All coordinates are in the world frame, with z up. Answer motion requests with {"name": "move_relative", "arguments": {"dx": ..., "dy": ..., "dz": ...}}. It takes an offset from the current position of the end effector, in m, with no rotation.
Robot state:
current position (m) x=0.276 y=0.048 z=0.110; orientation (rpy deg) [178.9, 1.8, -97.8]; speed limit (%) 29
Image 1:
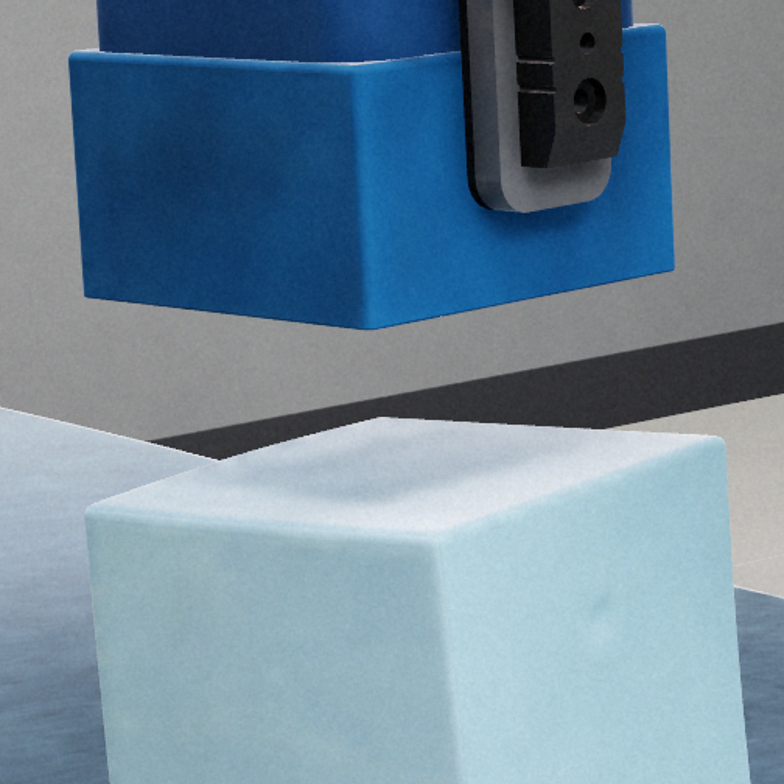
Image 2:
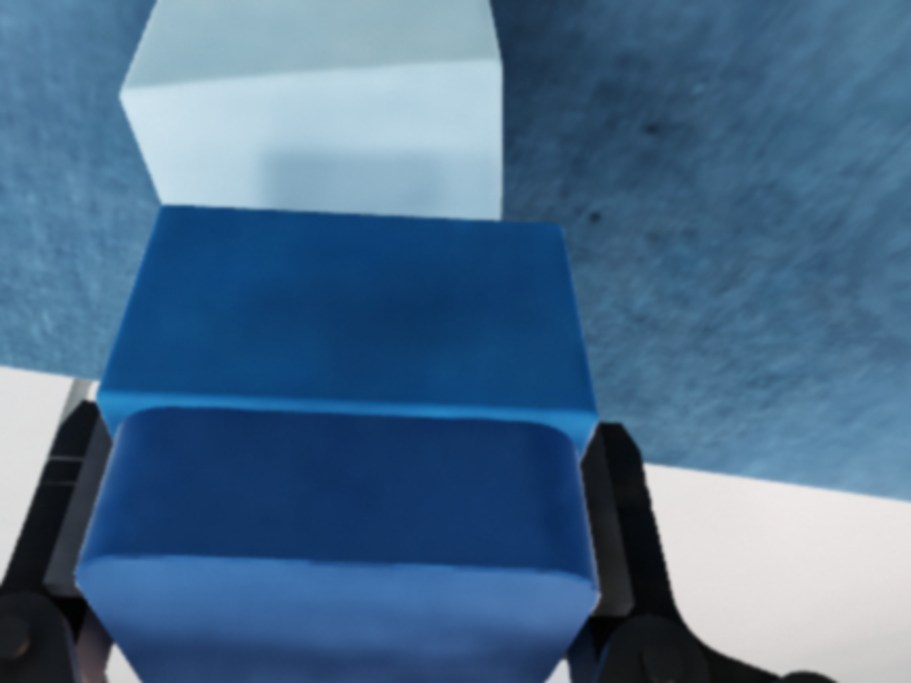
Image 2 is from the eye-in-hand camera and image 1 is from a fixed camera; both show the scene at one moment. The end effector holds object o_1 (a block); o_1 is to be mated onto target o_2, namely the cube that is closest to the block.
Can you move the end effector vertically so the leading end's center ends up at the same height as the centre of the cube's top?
{"name": "move_relative", "arguments": {"dx": 0.000, "dy": 0.000, "dz": -0.026}}
